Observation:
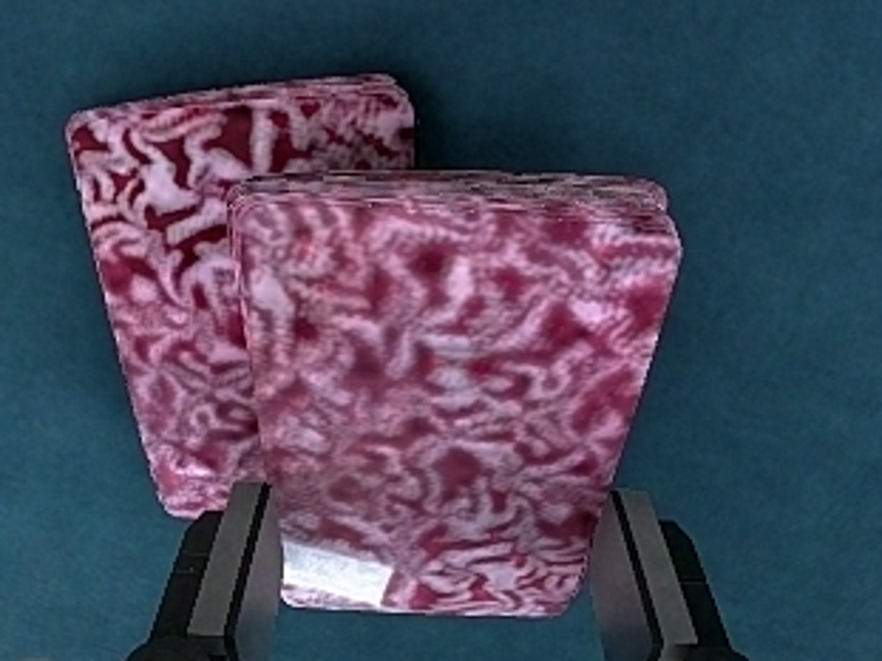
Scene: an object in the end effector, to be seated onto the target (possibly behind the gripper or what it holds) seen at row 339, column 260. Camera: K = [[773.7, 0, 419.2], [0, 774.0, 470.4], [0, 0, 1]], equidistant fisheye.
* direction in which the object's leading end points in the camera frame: [0.01, -0.72, 0.69]

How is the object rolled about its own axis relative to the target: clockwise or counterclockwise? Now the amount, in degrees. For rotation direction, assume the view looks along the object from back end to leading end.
clockwise, 1 deg
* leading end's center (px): (444, 426)
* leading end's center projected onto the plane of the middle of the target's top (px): (442, 363)
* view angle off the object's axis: 43 deg

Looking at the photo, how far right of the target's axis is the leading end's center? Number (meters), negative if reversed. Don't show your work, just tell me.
0.0333

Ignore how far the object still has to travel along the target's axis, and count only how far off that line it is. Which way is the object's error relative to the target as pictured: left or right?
Right
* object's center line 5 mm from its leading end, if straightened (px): (444, 444)
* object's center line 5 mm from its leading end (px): (444, 447)

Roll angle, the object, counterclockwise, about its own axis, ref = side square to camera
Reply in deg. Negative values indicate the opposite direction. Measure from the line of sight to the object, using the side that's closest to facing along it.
-2
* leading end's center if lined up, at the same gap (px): (239, 398)

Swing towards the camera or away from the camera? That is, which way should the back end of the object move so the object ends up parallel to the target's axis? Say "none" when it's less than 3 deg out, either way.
towards
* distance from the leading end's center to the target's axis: 0.0333 m
